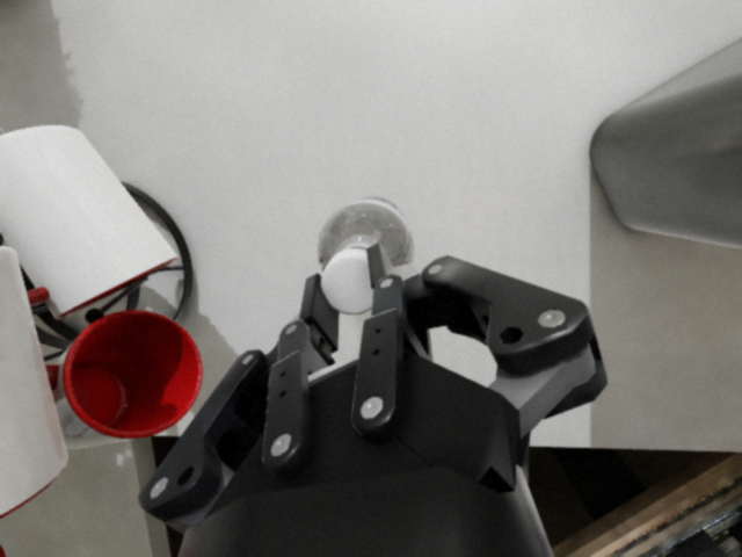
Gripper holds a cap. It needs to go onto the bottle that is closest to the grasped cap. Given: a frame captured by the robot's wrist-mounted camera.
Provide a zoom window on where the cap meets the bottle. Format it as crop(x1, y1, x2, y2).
crop(270, 220, 400, 350)
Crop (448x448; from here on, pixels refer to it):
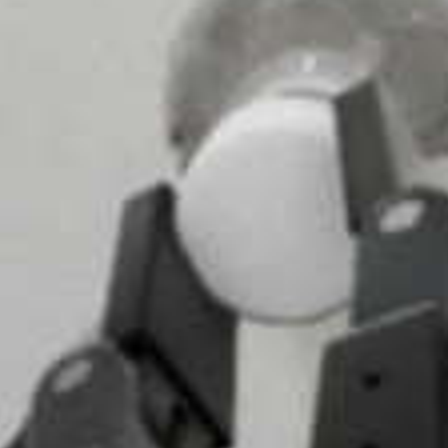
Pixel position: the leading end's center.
(291, 199)
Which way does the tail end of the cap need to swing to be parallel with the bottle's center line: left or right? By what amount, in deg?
0°
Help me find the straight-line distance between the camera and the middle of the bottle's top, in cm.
21.5 cm
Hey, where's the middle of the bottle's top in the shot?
(310, 151)
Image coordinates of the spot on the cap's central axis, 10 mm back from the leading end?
(284, 216)
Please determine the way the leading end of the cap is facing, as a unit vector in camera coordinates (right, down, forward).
[0.05, -0.24, 0.97]
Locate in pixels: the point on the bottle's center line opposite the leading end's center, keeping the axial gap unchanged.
(296, 187)
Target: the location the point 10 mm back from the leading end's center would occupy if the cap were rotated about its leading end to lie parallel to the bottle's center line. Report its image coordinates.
(285, 216)
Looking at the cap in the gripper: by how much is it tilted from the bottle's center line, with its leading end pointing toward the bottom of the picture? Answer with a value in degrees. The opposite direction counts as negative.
0
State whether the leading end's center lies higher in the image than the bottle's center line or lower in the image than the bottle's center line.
Lower
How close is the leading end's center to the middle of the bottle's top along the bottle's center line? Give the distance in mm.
Can't tell exactly from nearly end-on: roughly 14 to 36 mm. A look from the side would settle it.
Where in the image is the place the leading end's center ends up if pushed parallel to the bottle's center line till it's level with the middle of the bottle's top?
(306, 161)
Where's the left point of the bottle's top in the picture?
(213, 150)
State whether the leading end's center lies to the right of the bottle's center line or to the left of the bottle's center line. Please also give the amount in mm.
Left, 0.7 mm
